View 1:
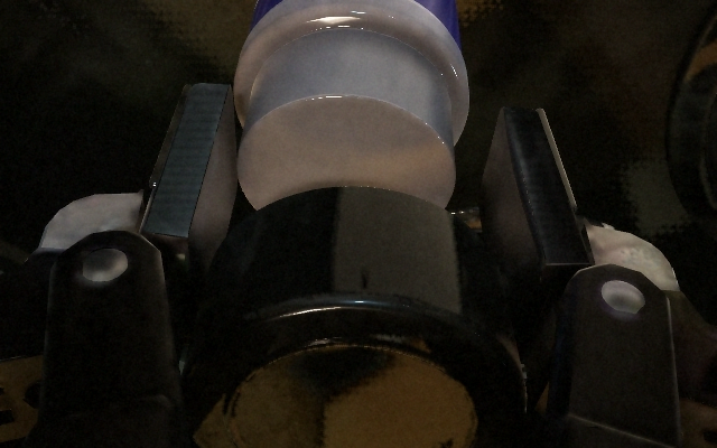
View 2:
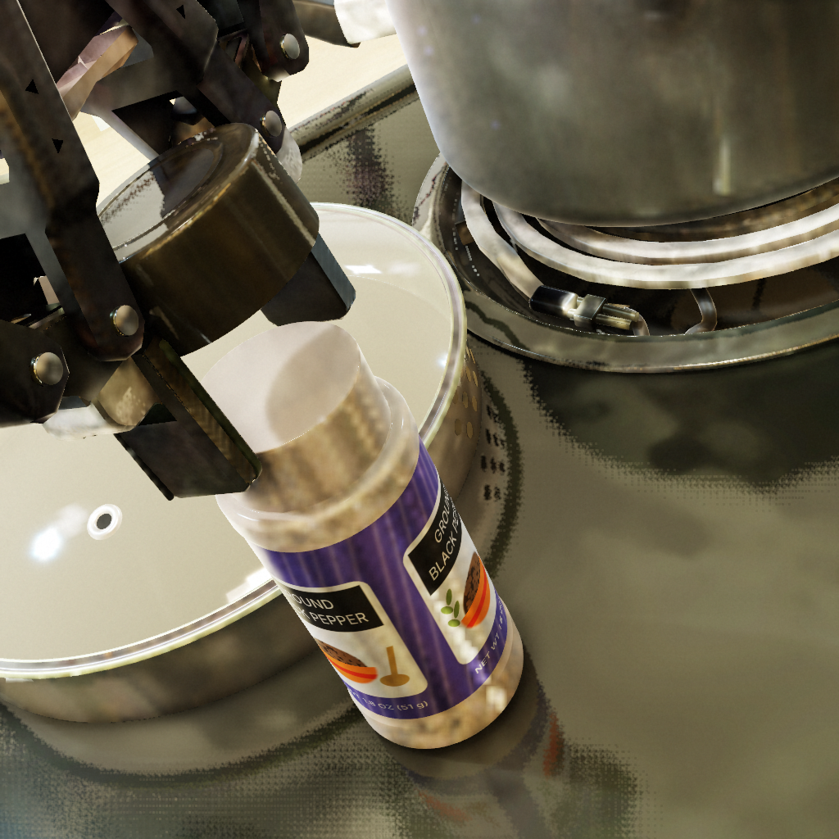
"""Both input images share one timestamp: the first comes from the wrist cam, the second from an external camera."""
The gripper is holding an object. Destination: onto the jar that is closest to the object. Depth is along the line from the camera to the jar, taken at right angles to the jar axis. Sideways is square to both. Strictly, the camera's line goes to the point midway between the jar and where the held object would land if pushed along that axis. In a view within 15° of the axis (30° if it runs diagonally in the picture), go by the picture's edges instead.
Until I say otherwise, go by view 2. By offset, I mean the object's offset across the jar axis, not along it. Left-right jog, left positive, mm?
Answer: 1.6 mm
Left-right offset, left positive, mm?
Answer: -1.6 mm
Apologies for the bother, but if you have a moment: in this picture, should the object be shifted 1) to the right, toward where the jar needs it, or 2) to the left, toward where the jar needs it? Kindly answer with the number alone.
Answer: 2
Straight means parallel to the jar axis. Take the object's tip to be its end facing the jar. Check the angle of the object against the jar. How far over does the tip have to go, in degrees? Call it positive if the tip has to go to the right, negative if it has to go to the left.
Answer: -8°
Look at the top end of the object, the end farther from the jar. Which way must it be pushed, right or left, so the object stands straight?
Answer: Right
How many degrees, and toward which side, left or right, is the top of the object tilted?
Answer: 8 degrees, left
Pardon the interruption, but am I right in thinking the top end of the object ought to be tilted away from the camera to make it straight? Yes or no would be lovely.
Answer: No
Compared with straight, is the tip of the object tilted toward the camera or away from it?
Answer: The tip is tilted 9° toward the camera.
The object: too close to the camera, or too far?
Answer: Too far
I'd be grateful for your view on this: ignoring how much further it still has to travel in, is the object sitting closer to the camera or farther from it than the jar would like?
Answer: farther
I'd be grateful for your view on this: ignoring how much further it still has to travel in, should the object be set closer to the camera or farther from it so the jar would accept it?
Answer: closer
